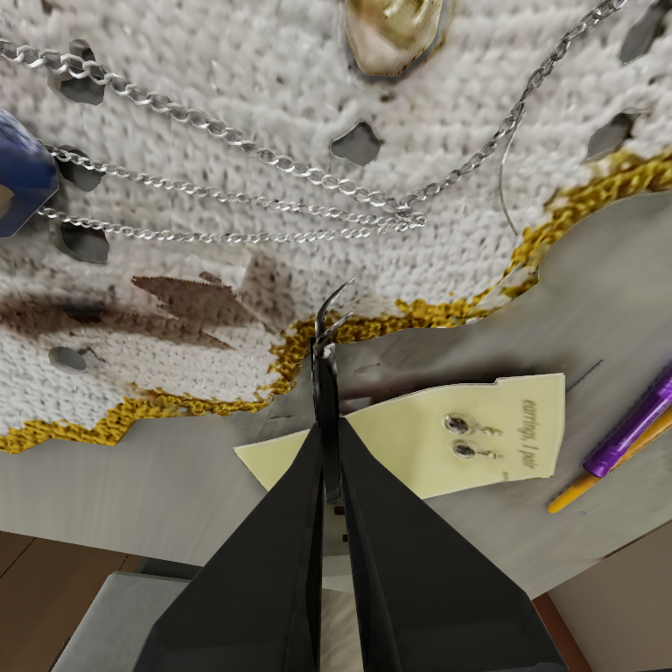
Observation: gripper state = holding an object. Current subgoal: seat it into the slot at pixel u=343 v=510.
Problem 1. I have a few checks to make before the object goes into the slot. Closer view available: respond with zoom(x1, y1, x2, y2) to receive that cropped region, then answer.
zoom(300, 460, 400, 560)
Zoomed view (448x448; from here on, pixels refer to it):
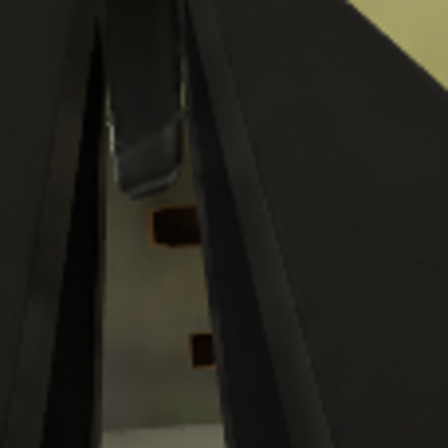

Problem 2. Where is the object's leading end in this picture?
(149, 187)

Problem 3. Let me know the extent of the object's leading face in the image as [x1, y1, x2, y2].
[122, 173, 177, 201]

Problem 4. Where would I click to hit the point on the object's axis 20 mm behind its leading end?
(144, 102)

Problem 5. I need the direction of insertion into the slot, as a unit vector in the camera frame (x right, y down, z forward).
[-0.04, 0.90, 0.44]

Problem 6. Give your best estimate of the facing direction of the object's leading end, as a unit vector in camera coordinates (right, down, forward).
[0.02, 0.83, 0.55]

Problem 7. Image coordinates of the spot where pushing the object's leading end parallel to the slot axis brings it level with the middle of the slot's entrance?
(146, 237)

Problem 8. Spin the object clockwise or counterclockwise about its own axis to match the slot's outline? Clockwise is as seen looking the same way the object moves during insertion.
clockwise

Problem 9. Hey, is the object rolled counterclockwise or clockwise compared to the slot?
counterclockwise

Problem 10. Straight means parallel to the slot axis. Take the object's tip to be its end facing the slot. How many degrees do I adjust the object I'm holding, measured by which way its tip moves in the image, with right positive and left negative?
-3°

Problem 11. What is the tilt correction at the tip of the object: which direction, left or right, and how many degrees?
Left, 3°

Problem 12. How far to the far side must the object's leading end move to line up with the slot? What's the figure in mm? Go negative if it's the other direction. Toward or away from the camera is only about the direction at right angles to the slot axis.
2.1

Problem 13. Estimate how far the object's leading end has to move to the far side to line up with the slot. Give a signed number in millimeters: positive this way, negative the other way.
2.1

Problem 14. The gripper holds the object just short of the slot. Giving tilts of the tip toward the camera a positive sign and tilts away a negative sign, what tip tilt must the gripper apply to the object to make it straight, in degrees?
+7°

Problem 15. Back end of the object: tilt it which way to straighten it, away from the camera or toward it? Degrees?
Away from the camera, 7°
